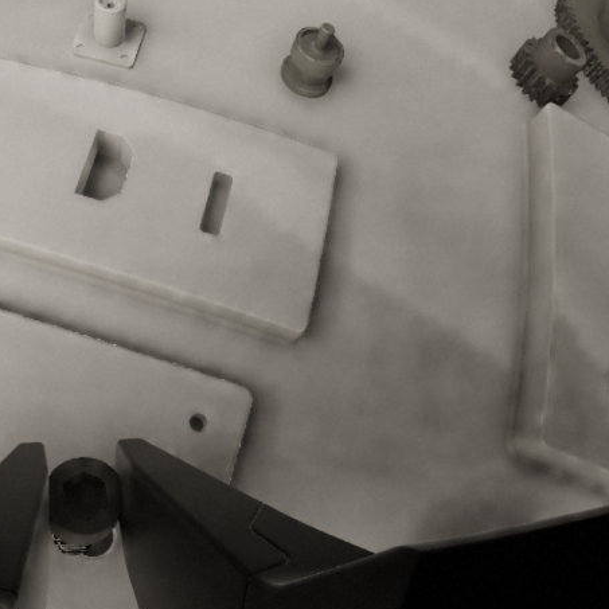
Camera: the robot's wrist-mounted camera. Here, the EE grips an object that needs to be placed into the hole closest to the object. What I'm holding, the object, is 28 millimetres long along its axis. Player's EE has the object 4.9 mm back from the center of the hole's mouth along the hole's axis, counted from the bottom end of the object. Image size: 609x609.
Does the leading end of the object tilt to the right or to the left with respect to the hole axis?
left
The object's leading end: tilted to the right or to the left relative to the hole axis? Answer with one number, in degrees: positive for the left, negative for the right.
4
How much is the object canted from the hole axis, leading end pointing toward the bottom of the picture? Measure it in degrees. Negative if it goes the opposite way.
14
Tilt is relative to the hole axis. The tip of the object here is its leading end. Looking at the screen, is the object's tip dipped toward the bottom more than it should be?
Yes
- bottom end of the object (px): x=72, y=535
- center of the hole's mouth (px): x=94, y=537
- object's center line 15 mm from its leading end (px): x=78, y=516
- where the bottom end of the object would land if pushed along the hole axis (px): x=72, y=534
